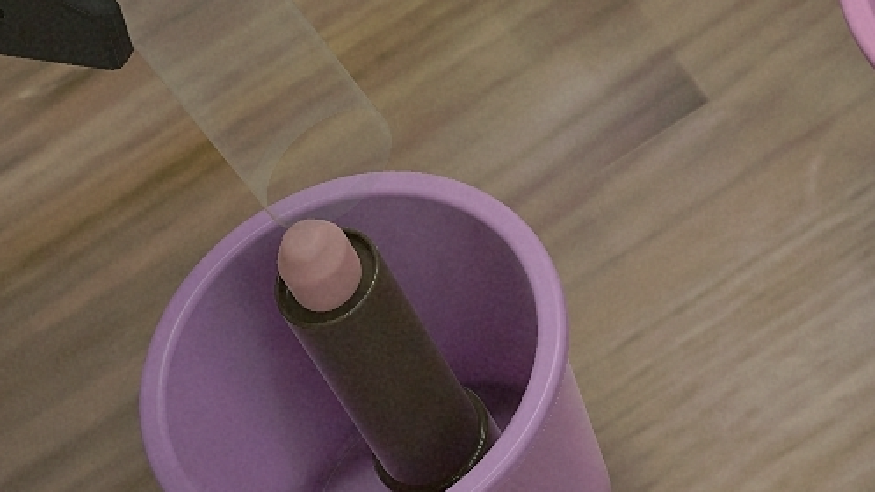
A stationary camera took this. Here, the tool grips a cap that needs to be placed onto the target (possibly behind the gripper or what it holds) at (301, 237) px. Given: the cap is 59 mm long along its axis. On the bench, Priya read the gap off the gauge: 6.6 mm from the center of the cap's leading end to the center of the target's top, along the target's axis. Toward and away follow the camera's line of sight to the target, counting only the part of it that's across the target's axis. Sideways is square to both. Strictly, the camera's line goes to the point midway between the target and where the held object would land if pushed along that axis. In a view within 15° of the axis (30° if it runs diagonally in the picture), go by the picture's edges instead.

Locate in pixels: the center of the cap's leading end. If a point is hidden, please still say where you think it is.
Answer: (328,168)
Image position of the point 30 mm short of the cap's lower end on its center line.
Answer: (211,24)
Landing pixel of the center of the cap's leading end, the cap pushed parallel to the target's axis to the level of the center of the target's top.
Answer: (345,195)
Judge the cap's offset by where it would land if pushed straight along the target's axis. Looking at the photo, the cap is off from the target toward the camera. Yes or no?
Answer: No
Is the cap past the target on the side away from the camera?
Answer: Yes
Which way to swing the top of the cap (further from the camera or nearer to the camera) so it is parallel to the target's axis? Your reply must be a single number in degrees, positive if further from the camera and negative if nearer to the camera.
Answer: -12
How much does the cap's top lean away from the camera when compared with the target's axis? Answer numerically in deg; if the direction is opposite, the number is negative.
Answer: 12
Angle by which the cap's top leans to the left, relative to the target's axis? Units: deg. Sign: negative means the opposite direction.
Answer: 5
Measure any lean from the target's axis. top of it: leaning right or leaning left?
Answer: left
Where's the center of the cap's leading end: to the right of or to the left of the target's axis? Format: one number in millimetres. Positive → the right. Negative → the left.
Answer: 8.0
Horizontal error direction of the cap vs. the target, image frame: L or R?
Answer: R
